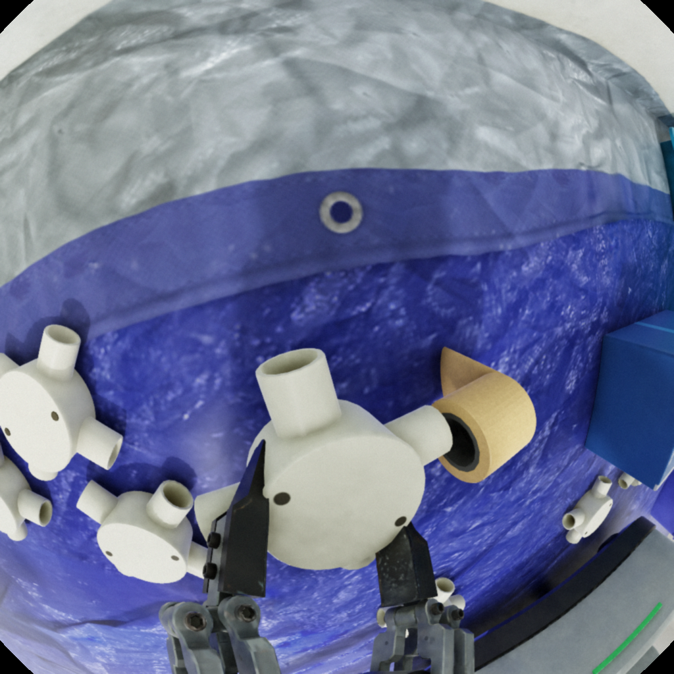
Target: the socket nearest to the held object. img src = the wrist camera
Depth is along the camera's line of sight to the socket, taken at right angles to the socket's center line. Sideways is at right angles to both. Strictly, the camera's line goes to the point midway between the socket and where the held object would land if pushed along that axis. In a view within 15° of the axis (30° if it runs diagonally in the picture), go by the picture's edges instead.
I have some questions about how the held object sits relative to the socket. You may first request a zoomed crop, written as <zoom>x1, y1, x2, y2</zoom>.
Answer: <zoom>170, 240, 490, 560</zoom>
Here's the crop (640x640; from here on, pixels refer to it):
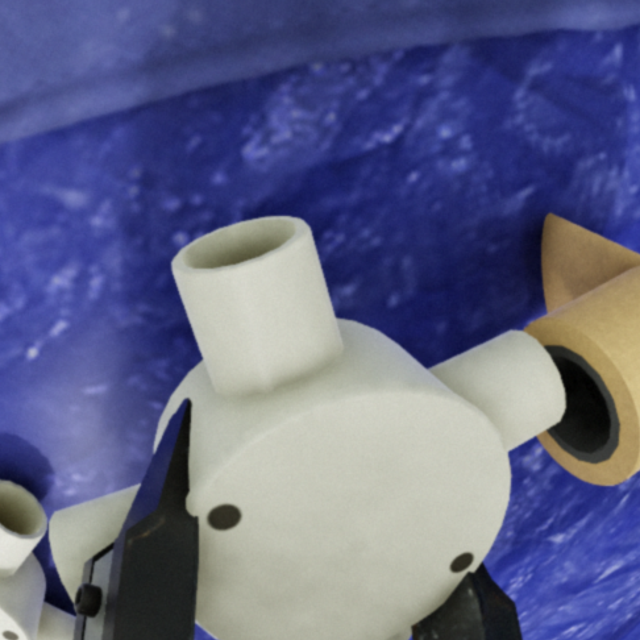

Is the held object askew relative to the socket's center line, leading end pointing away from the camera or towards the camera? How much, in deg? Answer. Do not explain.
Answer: towards, 5°

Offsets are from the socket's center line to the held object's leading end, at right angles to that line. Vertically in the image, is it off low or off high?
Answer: High

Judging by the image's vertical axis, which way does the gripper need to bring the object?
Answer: Down

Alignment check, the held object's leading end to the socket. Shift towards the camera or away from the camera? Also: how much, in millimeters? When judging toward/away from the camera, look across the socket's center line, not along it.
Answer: towards, 1.4 mm

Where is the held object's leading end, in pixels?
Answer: (533, 376)

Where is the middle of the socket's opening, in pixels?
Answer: (571, 405)

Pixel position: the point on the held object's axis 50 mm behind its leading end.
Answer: (337, 472)

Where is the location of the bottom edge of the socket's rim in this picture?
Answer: (597, 452)

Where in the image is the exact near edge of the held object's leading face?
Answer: (555, 361)

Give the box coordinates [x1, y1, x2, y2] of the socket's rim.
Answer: [535, 356, 610, 452]

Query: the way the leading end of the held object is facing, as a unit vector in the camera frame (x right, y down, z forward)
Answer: [0.91, -0.31, 0.28]

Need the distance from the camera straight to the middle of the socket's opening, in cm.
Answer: 15.0 cm

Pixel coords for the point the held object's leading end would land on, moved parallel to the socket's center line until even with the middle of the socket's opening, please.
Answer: (547, 369)

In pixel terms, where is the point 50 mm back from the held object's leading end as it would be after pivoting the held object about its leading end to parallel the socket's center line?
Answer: (342, 472)
